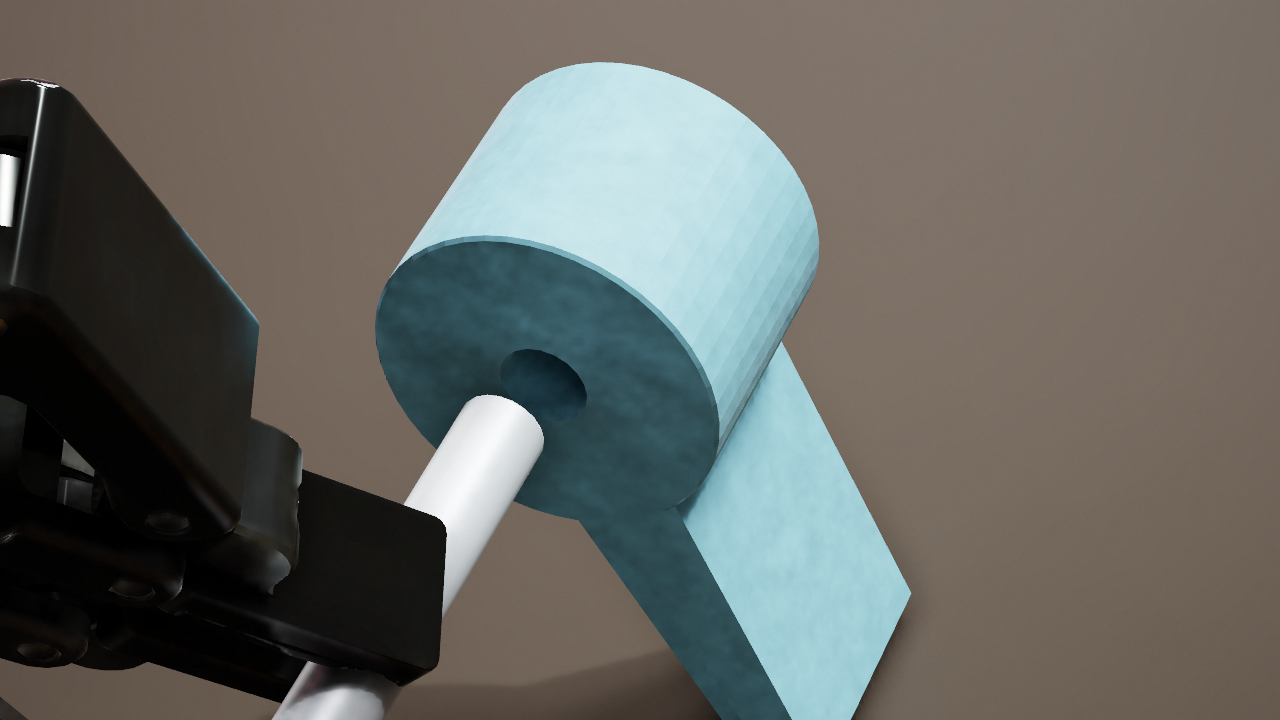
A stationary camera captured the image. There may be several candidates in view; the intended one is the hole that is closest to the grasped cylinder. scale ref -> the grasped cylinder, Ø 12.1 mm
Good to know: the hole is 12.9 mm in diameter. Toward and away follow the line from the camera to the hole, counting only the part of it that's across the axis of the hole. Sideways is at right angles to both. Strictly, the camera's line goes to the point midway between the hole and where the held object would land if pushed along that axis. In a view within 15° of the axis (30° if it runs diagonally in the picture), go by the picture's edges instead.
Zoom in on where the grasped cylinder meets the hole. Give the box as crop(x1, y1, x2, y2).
crop(320, 280, 680, 640)
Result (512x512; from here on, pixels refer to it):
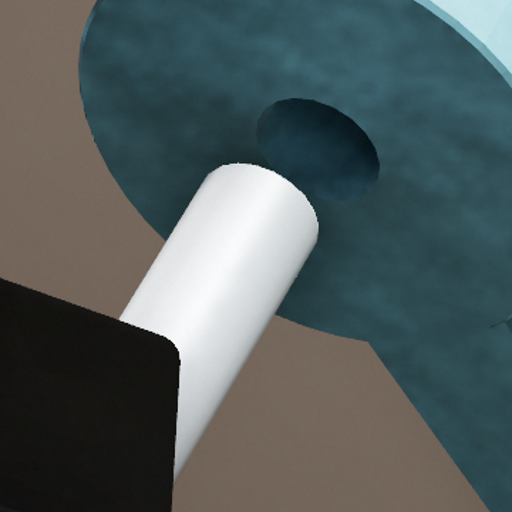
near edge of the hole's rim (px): (341,111)
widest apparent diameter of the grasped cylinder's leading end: 128 px
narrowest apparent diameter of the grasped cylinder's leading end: 82 px
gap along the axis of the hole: 1.3 cm
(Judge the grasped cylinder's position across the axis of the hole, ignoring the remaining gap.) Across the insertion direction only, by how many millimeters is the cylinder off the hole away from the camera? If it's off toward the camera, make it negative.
-3 mm
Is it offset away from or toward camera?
Toward
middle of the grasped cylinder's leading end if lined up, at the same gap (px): (265,236)
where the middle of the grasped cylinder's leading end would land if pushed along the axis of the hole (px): (313,123)
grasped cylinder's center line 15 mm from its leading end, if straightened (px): (196,315)
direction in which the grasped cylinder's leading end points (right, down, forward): [0.37, -0.65, 0.67]
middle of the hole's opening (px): (317,149)
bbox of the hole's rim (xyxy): [256, 98, 379, 200]
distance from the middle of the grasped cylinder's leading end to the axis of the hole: 0.3 cm
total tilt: 0 deg
